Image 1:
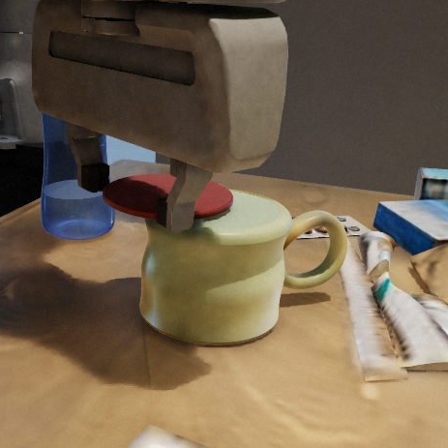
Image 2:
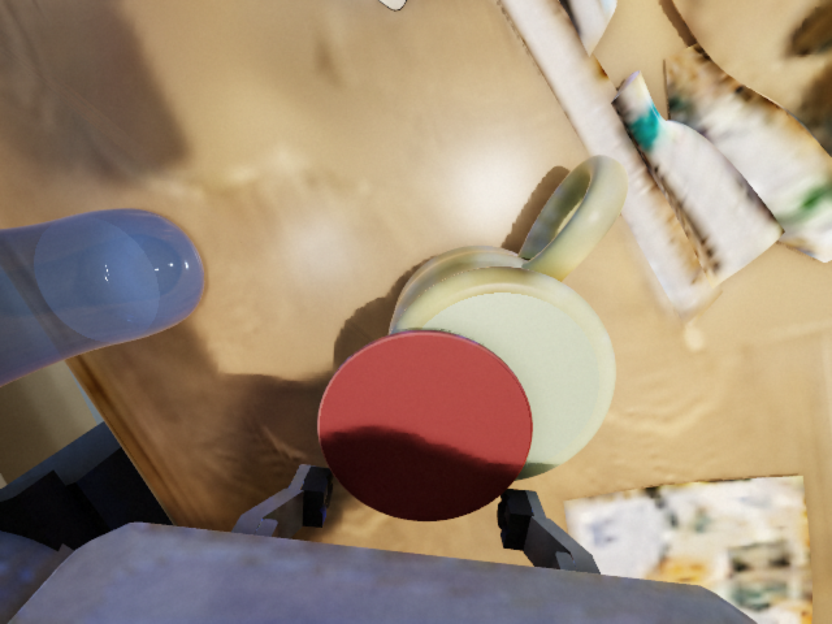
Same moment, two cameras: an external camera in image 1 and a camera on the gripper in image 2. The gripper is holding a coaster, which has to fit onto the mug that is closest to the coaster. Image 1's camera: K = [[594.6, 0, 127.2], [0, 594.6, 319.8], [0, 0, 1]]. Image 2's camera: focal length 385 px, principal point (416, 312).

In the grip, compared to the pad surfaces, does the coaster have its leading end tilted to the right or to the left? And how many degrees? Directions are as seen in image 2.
Hard to tell from this view: somewhere between 27 deg left and 4 deg right. A closer look or another angle would help.

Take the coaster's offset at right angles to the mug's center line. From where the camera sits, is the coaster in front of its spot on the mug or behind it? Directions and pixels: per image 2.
behind

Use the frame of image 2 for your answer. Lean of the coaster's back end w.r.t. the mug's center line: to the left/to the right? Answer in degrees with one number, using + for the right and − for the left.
1
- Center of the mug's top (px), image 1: (217, 207)
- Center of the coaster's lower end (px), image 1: (167, 197)
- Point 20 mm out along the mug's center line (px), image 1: (220, 178)
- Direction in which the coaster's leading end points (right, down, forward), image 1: [-0.02, 0.87, 0.50]
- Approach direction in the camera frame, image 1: [-0.01, 0.87, 0.49]
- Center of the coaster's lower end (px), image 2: (424, 429)
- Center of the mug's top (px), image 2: (497, 388)
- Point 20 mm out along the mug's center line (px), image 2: (505, 414)
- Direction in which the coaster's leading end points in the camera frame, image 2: [0.03, -0.27, 0.96]
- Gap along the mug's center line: 3 mm
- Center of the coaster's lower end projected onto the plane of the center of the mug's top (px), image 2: (424, 425)
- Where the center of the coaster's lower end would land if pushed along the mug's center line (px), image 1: (167, 202)

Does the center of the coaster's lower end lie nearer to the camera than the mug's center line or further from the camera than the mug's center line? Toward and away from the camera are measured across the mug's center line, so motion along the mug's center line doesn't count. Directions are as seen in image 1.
Further

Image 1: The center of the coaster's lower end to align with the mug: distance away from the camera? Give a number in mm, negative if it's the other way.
-6
